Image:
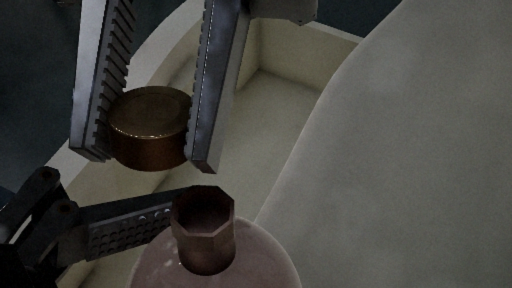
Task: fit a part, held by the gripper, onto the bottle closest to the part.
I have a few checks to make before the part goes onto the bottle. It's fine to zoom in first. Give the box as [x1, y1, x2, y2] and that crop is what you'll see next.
[10, 38, 260, 288]
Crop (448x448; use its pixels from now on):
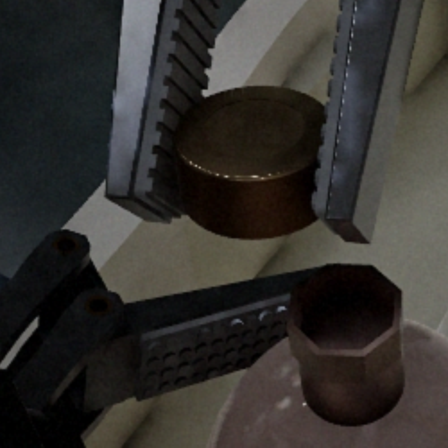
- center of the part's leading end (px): [260, 191]
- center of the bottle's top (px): [344, 308]
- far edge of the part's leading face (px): [254, 145]
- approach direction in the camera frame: [0.01, 0.67, 0.75]
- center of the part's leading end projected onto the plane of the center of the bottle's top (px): [274, 274]
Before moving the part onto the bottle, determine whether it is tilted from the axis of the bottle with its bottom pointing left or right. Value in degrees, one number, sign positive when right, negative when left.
-3.2
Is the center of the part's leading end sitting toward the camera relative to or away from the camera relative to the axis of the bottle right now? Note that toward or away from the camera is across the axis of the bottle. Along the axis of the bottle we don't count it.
away
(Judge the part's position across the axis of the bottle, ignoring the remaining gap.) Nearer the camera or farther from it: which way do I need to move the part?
Nearer the camera.
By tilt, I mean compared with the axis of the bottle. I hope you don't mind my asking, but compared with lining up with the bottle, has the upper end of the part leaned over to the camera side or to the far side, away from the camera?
Far side
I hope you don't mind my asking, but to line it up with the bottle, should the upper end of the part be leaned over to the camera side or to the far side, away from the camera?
Camera side
